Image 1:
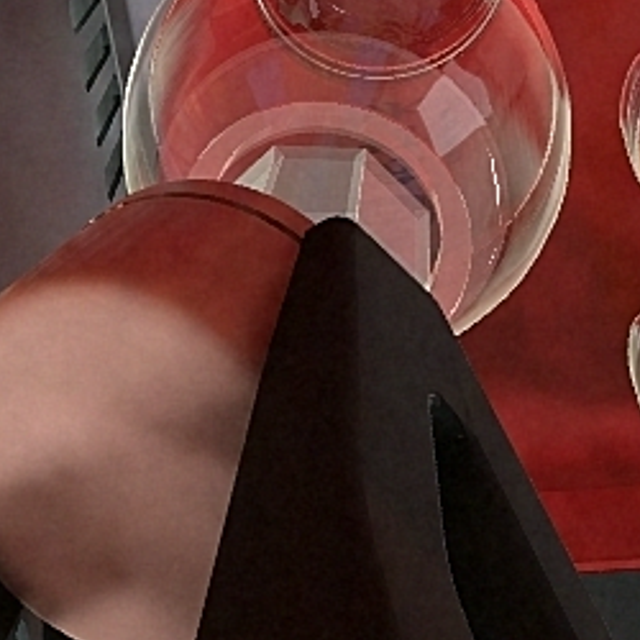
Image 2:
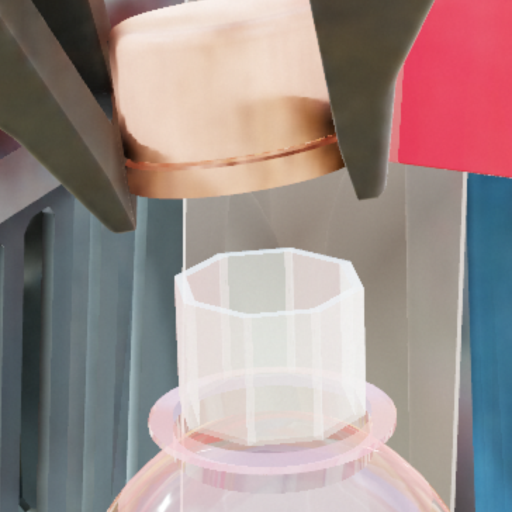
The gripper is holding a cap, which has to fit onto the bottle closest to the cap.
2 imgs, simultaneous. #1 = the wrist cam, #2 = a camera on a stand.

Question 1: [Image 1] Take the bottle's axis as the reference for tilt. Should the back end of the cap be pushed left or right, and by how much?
Right, 11°
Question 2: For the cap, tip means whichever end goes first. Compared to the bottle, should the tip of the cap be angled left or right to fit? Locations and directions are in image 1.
Left.
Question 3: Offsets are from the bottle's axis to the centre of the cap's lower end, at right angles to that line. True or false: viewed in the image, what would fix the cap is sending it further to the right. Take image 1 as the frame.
True
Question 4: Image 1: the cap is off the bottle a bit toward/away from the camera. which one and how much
toward, 2.2 mm
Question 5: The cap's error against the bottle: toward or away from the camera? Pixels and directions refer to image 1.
Toward
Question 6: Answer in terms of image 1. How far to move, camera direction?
2.2 mm away from the camera.
